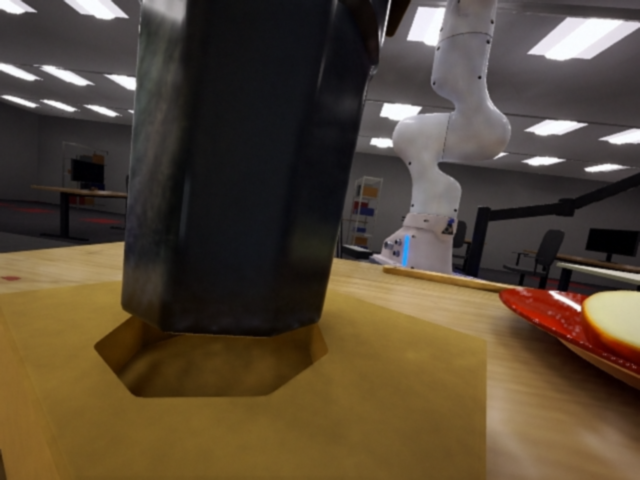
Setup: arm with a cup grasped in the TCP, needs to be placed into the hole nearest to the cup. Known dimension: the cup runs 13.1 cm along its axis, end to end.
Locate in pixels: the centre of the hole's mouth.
(229, 328)
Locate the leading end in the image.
(232, 308)
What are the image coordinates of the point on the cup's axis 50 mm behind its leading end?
(255, 149)
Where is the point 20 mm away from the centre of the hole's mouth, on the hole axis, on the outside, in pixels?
(236, 260)
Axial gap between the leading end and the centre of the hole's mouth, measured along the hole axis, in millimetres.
4.3 mm
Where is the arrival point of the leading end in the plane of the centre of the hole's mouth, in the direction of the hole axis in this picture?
(231, 322)
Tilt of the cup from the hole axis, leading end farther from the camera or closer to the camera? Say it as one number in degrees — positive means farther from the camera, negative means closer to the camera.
-8
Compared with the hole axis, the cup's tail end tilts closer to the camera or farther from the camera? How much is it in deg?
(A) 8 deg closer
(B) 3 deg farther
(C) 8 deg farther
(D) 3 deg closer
C
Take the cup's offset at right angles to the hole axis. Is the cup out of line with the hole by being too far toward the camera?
No
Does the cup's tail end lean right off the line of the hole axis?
Yes
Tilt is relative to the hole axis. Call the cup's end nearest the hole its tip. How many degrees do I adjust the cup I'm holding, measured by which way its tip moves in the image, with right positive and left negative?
2°
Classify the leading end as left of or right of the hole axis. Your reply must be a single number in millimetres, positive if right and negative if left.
0.5
